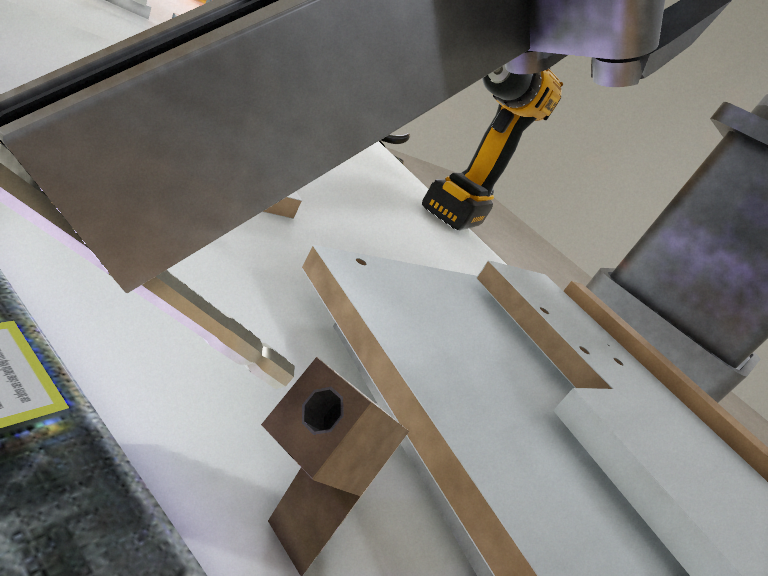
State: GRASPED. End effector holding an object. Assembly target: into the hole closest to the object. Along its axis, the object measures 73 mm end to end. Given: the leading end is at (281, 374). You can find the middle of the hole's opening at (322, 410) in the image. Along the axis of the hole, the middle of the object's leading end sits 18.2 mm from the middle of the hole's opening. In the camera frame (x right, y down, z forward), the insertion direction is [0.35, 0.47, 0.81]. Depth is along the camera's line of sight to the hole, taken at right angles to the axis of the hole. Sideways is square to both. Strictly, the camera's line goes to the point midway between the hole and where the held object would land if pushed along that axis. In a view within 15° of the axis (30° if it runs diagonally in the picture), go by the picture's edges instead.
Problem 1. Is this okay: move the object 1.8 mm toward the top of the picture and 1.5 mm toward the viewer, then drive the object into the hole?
Not yet. That move goes the wrong way. Tilt the object's tail end 5° toward the viewer, pivoting on its leading end. Shift the object 1.8 mm toward the bottom of the picture and 1.5 mm toward the viewer. Then push it straight in.
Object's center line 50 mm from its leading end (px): (66, 219)
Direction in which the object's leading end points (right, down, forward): [0.40, 0.53, 0.75]
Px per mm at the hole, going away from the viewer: 3.7
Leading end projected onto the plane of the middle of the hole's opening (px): (321, 400)
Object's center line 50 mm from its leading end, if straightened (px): (71, 238)
